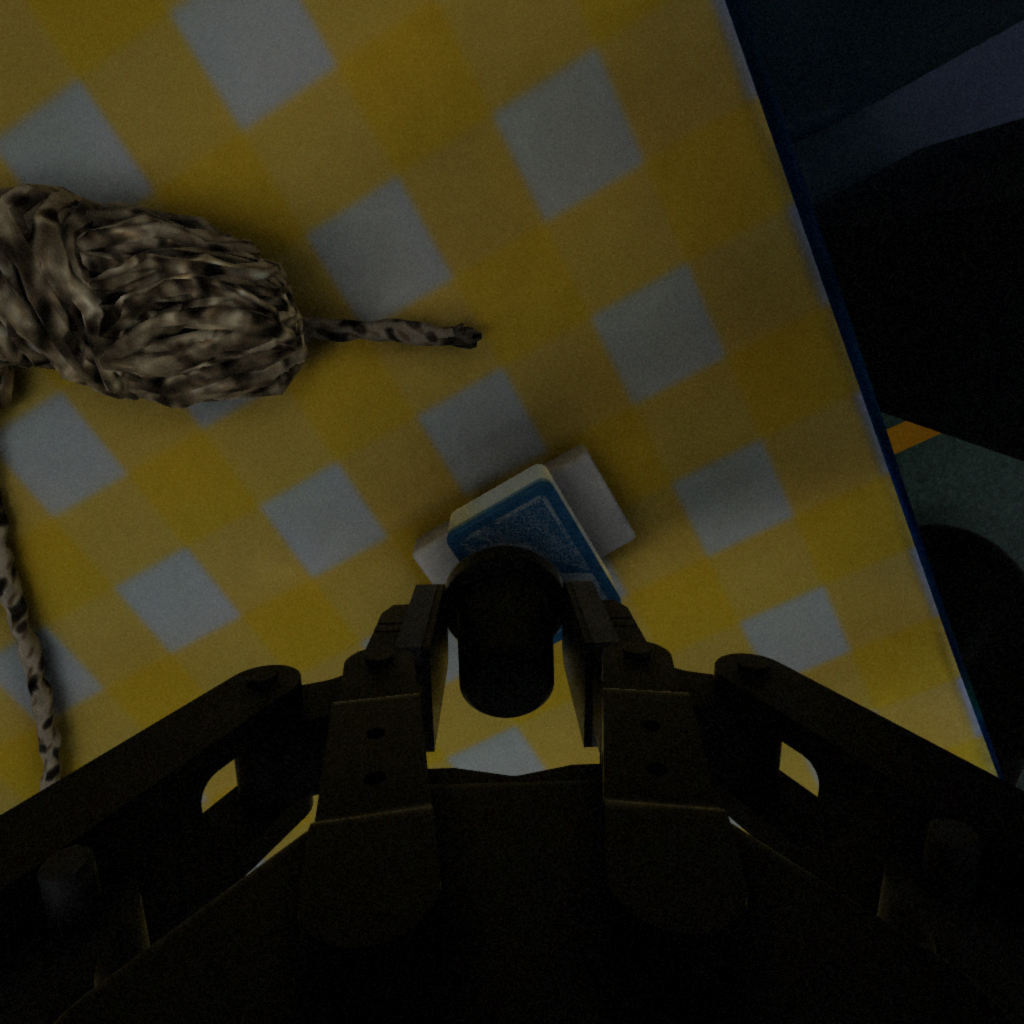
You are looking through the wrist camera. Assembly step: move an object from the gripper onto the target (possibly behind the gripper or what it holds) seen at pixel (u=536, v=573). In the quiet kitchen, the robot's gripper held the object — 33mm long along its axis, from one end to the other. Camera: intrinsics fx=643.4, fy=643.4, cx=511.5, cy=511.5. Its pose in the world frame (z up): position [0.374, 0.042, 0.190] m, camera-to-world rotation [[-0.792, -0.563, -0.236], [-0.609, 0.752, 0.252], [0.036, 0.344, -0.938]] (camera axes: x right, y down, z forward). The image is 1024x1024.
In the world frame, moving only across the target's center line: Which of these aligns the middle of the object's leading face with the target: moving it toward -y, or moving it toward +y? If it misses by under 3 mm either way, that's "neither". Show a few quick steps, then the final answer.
Move to the right ≈ 8.7 mm, along [-0.73, -0.69, 0.00]
Move away from the viewer ≈ -2.6 mm, along [-0.69, 0.73, 0.00]
y: 8.7 × -0.69 + -2.6 × 0.73 = -7.9 mm
Answer: -y

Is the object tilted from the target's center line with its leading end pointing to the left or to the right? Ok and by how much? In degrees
Right, 1°

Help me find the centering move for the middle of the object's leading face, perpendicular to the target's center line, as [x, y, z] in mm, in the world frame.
[-4.6, -7.9, 0.0]

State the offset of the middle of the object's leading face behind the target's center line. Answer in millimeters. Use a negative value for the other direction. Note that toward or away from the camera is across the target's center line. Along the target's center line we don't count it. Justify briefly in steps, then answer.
Leading end at (504, 593), target at (536, 573)
Gap along the axis ≈ 4.5 mm
Pushed straight on, it lands at (504, 585)
Its miss has a component of 8.8 px away from the viewer
Scale that way ≈ 3.42 px/mm
Offset = 8.8 / 3.42 = 2.6 mm
Answer: 2.6

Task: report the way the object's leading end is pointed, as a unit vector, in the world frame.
[0.10, -0.14, -0.98]

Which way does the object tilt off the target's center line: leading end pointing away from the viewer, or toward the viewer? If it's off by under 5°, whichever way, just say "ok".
Toward

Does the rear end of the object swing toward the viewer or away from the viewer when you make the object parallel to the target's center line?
Toward

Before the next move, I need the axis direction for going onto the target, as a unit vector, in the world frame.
[0.00, 0.00, -1.00]

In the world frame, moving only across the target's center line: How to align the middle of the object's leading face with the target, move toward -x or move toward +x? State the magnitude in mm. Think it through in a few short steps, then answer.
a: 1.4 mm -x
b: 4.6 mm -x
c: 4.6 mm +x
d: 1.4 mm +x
Move to the right ≈ 8.7 mm, along [-0.73, -0.69, 0.00]
Move away from the viewer ≈ -2.6 mm, along [-0.69, 0.73, 0.00]
x: 8.7 × -0.73 + -2.6 × -0.69 = -4.6 mm
Answer: b
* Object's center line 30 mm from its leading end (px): (507, 678)
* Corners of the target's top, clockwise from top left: (441, 537), (547, 476), (626, 607), (525, 660)
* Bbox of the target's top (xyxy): [441, 476, 626, 660]
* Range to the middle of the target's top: 17.0 cm
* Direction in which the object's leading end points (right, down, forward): [-0.03, -0.50, 0.86]
